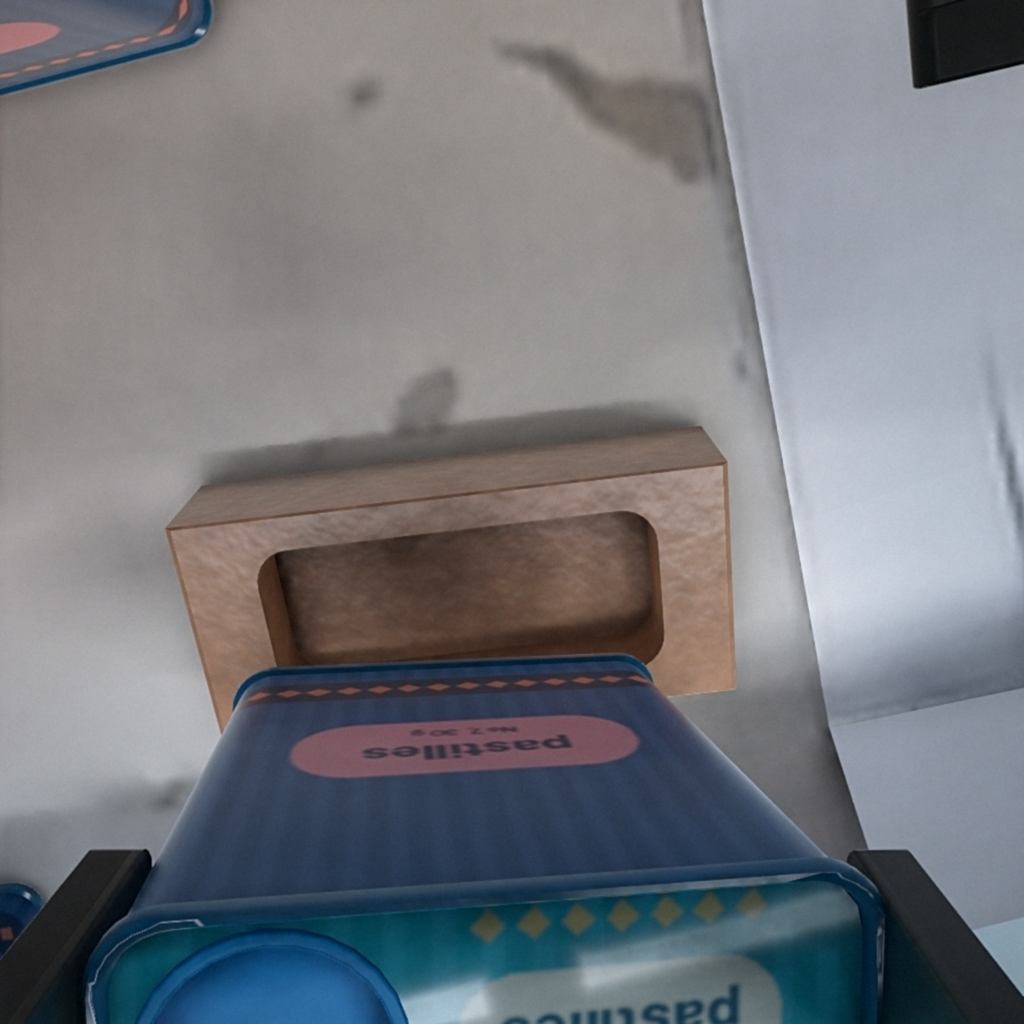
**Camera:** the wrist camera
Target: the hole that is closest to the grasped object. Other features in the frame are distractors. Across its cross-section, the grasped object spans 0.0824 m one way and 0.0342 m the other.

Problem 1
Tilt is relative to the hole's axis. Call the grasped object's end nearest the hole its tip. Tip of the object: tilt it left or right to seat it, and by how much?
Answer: Right by 5°
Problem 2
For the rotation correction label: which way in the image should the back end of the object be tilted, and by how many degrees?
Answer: Left, 5°
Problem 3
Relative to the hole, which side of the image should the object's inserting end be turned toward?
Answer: Right
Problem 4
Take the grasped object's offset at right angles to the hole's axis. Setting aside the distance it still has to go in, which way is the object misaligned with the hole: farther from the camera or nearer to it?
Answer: Farther
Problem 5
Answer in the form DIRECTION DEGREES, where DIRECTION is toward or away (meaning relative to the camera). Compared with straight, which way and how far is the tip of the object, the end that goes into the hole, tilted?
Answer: away 16
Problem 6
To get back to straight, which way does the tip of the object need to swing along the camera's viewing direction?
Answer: Toward the camera
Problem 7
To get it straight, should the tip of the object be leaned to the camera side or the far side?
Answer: Lean it 16° to the camera side.
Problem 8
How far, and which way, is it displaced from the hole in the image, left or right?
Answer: 1.1 mm left
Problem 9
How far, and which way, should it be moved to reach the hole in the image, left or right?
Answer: 1.1 mm right
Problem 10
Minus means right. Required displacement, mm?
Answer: -1.1 mm
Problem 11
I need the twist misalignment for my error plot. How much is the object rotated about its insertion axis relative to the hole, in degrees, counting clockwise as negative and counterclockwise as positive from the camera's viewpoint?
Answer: -7°
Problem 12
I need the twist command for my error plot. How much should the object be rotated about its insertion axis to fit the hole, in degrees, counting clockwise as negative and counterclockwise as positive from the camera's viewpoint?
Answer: 7°
